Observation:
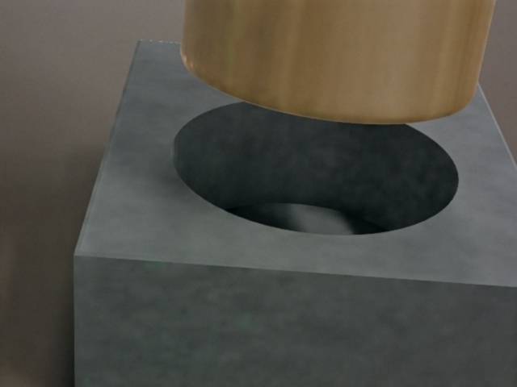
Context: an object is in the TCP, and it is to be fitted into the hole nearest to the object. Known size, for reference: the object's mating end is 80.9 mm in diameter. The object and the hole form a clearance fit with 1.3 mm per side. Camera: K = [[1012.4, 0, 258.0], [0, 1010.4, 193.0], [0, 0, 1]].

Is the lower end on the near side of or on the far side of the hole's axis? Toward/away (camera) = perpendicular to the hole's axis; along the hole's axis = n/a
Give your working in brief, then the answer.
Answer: Lower end at (324, 76), hole at (314, 158)
Gap along the axis ≈ 27.7 mm
Pushed straight in, it lands at (313, 164)
Its miss has a component of 6.2 px to the near side
Scale that way ≈ 1.59 px/mm
Offset = 6.2 / 1.59 = 3.9 mm
Final answer: Near side

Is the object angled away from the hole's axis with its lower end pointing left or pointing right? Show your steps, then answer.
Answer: Lower end at (324, 76)
10 mm back along its center line: (330, 40)
If it were straight, that would be at (329, 42)
The difference has a component of 1.2 px right
At about 3.7 px/mm, that's 1.2 / 3.7 = 0.3 mm
Its rear end leans asin(0.3 / 10) = 2° that way, so its lower end points left
Final answer: Left

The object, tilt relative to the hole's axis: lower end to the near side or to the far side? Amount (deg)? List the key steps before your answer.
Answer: Lower end at (324, 76)
10 mm back along its center line: (330, 40)
If it were straight, that would be at (329, 42)
The difference has a component of 1.5 px to the far side
At about 1.32 px/mm, that's 1.5 / 1.32 = 1.1 mm
Its rear end leans asin(1.1 / 10) = 6° that way, so its lower end points to the near side
Final answer: Near side, 6°

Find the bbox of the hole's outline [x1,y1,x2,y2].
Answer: [171, 98, 458, 234]

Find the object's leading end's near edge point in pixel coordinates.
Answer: (319, 122)

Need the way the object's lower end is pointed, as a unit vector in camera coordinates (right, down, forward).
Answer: [-0.12, 0.91, 0.40]

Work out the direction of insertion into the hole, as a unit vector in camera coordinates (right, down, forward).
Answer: [-0.08, 0.87, 0.49]

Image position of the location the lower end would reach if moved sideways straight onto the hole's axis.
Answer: (325, 70)

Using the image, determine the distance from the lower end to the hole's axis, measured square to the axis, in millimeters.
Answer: 3.9 mm
